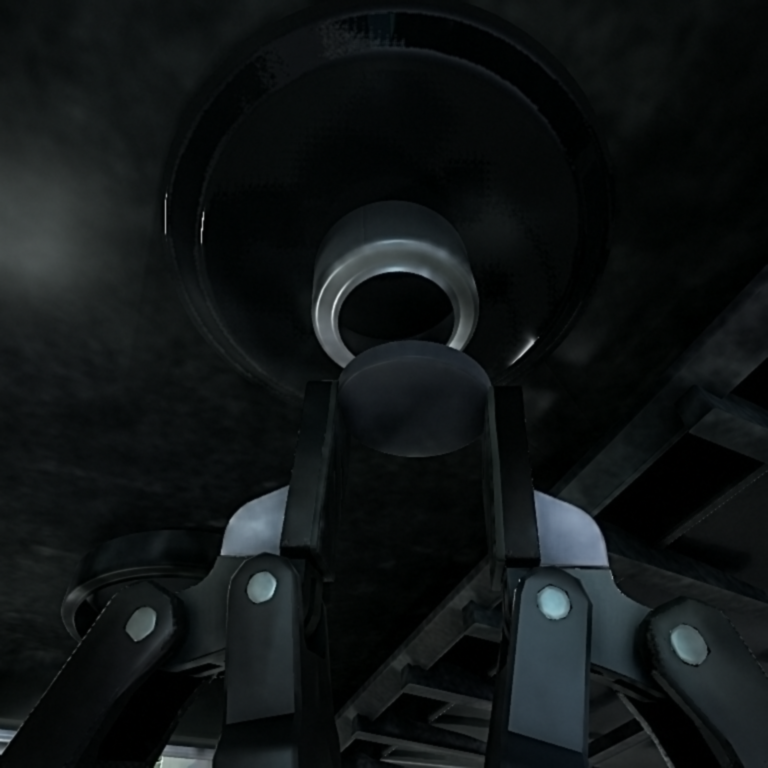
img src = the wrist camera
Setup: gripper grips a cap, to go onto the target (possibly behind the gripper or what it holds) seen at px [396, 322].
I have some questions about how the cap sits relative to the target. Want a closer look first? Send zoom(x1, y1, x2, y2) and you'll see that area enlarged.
zoom(230, 170, 550, 490)
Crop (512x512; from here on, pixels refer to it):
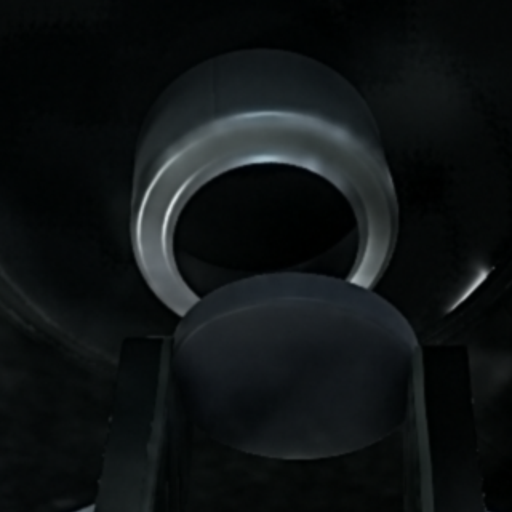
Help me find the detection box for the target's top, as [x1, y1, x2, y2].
[166, 153, 364, 322]
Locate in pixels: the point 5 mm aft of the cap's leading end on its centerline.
x=293, y=386
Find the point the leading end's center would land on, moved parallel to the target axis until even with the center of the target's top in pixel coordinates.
x=280, y=252
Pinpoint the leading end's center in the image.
x=294, y=358
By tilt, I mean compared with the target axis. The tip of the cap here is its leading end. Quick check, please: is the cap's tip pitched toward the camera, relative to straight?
Yes
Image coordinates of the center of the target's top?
x=266, y=244
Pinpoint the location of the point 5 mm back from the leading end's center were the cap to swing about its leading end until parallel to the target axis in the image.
x=297, y=382
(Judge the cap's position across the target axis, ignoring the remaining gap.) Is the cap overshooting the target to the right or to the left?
right
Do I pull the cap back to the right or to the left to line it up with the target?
left
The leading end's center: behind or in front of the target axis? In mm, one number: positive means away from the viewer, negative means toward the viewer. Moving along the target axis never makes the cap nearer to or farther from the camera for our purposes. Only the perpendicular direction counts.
1.9
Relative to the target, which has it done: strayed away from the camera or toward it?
away
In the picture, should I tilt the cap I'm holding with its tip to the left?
Yes
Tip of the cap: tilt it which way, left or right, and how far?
7° to the left
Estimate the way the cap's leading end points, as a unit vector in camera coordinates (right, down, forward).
[0.06, -0.75, 0.66]
